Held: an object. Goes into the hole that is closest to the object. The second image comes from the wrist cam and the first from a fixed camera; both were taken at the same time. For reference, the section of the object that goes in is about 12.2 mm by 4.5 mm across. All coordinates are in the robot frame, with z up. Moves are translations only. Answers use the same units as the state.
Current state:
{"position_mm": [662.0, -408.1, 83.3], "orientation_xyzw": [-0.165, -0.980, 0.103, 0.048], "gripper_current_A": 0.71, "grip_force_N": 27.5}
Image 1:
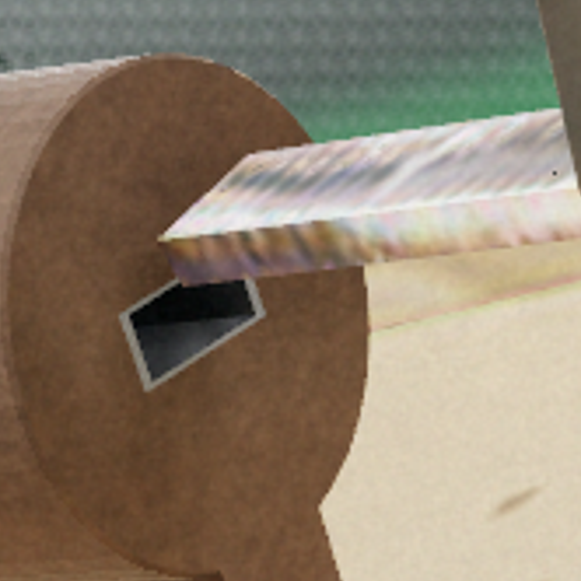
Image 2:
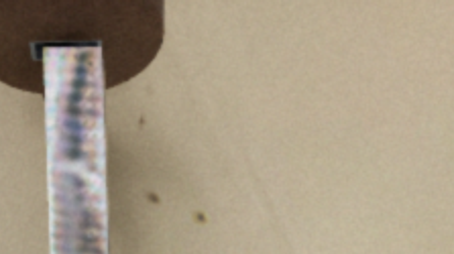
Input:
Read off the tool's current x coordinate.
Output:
662.0
